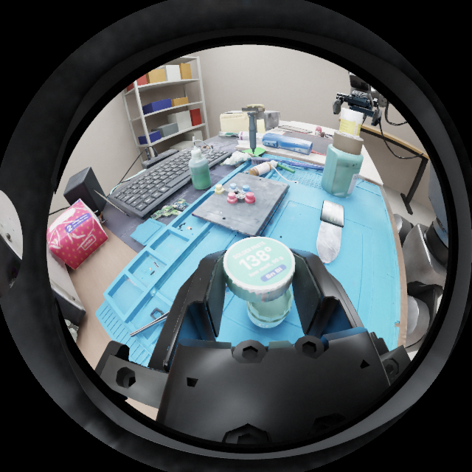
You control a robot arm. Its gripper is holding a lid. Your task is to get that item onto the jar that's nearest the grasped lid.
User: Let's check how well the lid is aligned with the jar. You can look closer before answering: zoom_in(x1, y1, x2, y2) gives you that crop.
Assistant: zoom_in(180, 200, 320, 340)
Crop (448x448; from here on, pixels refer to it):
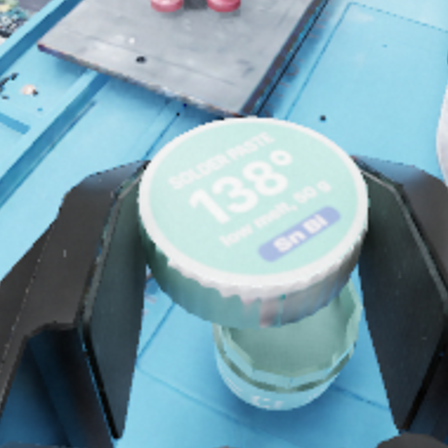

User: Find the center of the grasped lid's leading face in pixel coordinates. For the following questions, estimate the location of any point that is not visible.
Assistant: [251, 236]

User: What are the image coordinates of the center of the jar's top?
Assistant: [290, 308]

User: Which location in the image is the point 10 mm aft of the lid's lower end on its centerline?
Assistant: [253, 198]

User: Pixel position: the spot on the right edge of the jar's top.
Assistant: [362, 317]

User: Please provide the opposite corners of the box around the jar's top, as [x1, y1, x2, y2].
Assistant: [218, 246, 360, 376]

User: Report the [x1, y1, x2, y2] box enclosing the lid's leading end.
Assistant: [143, 162, 357, 330]

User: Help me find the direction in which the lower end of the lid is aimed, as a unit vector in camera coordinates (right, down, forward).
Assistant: [0.06, 0.78, 0.62]

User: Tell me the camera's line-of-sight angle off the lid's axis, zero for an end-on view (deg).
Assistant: 39°

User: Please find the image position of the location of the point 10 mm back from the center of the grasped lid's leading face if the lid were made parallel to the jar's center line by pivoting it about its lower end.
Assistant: [253, 204]

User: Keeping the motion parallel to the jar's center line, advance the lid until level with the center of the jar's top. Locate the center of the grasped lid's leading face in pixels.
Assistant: [245, 302]

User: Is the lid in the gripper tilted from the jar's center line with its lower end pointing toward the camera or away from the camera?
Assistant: toward

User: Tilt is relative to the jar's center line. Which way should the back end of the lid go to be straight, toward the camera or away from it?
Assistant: Toward the camera, by 8°.

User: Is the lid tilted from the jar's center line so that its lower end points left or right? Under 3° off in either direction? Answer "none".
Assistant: none

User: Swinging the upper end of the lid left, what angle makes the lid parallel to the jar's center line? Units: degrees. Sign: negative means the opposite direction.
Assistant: -1
